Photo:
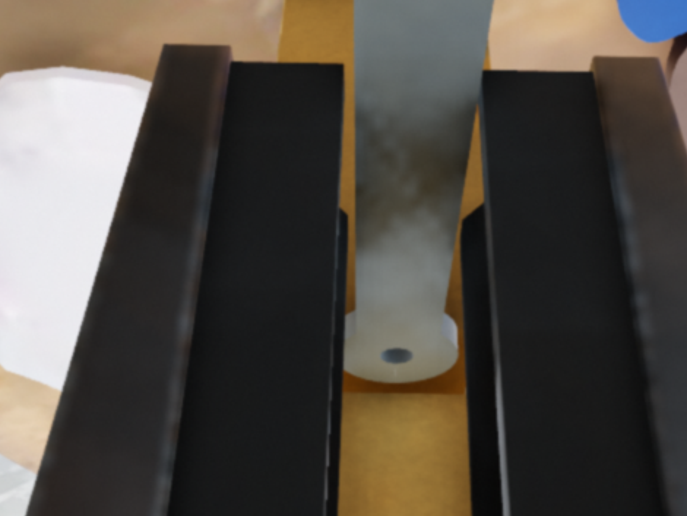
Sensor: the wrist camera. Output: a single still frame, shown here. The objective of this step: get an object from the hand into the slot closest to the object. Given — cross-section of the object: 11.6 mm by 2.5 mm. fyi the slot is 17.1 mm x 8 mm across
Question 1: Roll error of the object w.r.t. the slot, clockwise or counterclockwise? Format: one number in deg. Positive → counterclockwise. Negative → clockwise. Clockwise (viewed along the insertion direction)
+1
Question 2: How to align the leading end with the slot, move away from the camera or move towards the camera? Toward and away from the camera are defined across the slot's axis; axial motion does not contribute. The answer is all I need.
Away
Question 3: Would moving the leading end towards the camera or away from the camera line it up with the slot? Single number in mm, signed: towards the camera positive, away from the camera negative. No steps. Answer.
-2.9
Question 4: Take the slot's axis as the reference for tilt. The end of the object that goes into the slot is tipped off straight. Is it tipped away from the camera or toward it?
away
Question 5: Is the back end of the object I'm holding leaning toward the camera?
Yes.
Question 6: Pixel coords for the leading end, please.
(394, 371)
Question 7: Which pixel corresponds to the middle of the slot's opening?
(394, 359)
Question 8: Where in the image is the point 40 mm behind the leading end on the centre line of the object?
(414, 109)
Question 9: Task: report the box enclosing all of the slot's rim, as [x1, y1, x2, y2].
[308, 325, 479, 394]
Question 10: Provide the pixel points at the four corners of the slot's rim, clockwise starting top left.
(313, 325), (475, 329), (479, 394), (308, 391)
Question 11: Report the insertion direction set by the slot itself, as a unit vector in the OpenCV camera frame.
[-0.05, 0.70, 0.72]
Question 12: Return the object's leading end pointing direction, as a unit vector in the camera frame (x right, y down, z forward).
[-0.05, 0.60, 0.80]
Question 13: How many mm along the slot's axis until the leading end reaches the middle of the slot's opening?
2.3 mm
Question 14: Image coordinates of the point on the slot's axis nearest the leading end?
(395, 346)
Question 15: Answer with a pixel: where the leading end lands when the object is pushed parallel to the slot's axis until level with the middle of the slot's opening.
(393, 383)
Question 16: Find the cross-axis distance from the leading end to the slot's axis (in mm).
2.9 mm
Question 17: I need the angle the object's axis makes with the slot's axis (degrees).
7 deg
